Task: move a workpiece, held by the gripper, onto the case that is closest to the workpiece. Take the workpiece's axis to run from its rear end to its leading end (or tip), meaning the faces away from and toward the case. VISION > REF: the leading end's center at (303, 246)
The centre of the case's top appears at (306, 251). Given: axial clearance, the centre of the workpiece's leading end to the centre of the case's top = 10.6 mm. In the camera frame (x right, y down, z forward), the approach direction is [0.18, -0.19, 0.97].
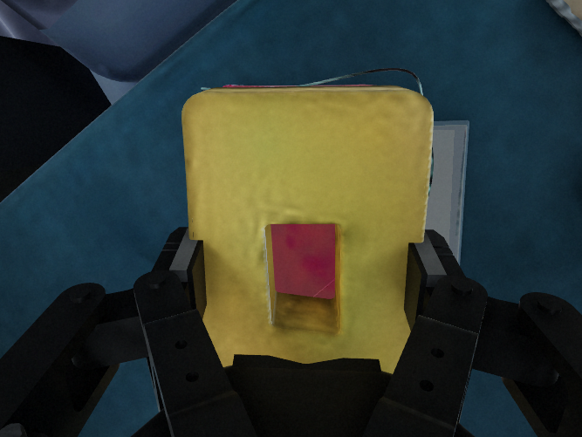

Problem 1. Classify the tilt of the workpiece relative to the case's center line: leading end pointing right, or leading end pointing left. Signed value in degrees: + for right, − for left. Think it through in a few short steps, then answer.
Leading end at (303, 246)
20 mm back along its center line: (303, 270)
If it were straight, that would be at (297, 265)
The difference has a component of 7.2 px right
At about 3.14 px/mm, that's 7.2 / 3.14 = 2.3 mm
Its rear end leans asin(2.3 / 20) = 7° that way, so its leading end points left
=> -7
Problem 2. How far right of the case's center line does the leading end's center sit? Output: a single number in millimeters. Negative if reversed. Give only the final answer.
-1.6
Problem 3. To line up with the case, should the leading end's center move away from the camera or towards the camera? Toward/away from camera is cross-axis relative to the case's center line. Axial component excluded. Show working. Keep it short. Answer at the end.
Leading end at (303, 246), case at (306, 251)
Gap along the axis ≈ 10.6 mm
Pushed straight on, it lands at (305, 237)
Its miss has a component of 12.7 px towards the camera
Scale that way ≈ 2.46 px/mm
Offset = 12.7 / 2.46 = 5.2 mm
=> Away
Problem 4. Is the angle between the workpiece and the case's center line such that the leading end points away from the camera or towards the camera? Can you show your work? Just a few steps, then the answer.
Leading end at (303, 246)
20 mm back along its center line: (303, 270)
If it were straight, that would be at (297, 265)
The difference has a component of 3.6 px away from the camera
At about 2.92 px/mm, that's 3.6 / 2.92 = 1.2 mm
Its rear end leans asin(1.2 / 20) = 3° that way, so its leading end points towards the camera
=> Towards
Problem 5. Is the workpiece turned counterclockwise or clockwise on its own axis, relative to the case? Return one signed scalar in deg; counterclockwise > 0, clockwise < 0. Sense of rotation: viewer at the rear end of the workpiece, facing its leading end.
0
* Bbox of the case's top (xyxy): [196, 81, 428, 408]
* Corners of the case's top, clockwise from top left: (196, 85), (428, 81), (410, 408), (208, 387)
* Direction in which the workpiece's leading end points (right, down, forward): [0.08, -0.27, 0.96]
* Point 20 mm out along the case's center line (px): (301, 269)
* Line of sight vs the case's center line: 19°
